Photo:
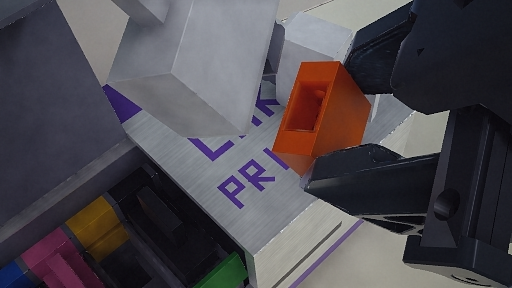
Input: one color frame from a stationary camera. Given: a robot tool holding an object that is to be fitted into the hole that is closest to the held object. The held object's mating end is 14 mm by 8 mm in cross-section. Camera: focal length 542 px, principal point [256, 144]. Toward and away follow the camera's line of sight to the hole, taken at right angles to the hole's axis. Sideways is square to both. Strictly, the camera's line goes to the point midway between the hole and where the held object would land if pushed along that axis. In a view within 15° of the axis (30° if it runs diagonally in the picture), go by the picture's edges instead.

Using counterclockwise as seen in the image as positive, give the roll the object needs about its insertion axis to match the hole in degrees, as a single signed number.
-7
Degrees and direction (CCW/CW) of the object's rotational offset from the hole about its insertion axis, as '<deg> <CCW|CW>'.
7 CCW
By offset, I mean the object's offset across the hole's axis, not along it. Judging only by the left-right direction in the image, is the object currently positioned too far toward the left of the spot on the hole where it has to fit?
No
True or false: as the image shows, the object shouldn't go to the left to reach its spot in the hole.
False
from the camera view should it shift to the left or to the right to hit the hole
to the left
